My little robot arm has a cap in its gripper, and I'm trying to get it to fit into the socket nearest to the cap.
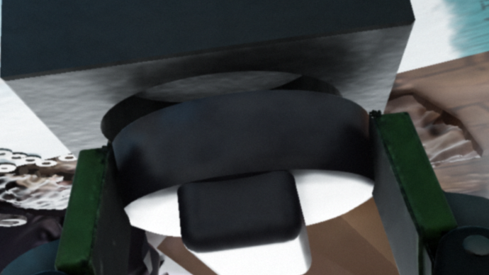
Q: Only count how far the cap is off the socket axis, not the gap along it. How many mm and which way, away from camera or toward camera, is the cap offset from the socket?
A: 11 mm toward the camera.
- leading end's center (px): (239, 137)
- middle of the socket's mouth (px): (221, 119)
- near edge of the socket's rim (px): (214, 73)
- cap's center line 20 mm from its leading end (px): (250, 221)
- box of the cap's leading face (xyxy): [111, 89, 369, 173]
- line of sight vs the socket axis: 71°
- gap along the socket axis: 9 mm
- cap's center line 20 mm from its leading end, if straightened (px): (250, 221)
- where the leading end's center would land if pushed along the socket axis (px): (234, 103)
